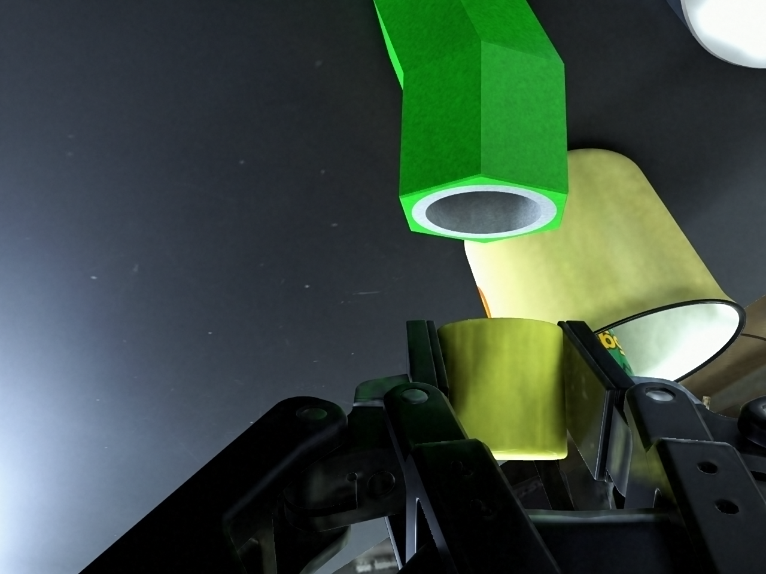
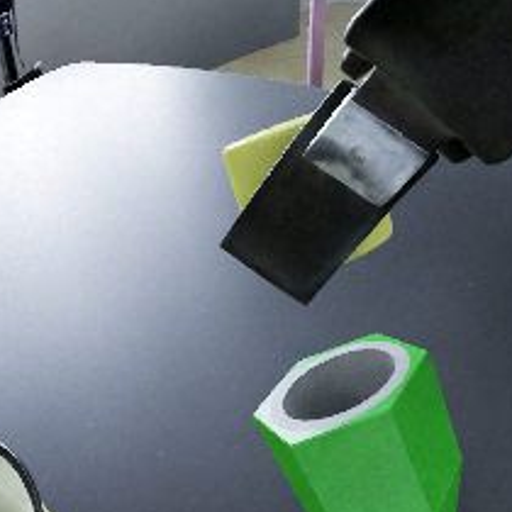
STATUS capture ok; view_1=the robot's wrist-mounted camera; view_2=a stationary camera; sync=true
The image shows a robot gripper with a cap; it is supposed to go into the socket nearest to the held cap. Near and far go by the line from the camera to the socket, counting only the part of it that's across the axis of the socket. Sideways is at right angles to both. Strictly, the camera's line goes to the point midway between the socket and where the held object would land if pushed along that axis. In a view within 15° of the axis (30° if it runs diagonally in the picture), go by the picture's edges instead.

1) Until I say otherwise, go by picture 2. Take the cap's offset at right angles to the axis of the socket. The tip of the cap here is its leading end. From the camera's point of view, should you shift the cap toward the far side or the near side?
The far side

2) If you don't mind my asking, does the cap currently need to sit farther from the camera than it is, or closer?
farther
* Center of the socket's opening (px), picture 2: (337, 381)
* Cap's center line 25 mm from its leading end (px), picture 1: (500, 436)
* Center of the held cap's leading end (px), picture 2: (327, 249)
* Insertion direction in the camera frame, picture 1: [0.04, -0.96, 0.26]
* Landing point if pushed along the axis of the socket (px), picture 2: (371, 377)
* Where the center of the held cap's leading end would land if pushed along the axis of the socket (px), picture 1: (497, 200)
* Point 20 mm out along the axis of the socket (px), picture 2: (310, 312)
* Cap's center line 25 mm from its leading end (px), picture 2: (296, 143)
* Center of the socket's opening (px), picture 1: (483, 214)
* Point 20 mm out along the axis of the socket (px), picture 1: (483, 285)

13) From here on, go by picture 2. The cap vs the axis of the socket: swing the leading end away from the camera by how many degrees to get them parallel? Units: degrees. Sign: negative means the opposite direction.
-1

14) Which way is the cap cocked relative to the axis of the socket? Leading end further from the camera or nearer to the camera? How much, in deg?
Further, 1°
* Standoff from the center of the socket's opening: 34 mm
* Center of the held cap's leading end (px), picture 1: (498, 331)

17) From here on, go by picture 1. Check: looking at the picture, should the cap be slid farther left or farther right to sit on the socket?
Farther left

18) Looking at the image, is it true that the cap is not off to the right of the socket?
No

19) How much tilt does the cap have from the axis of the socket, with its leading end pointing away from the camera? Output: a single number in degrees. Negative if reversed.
1
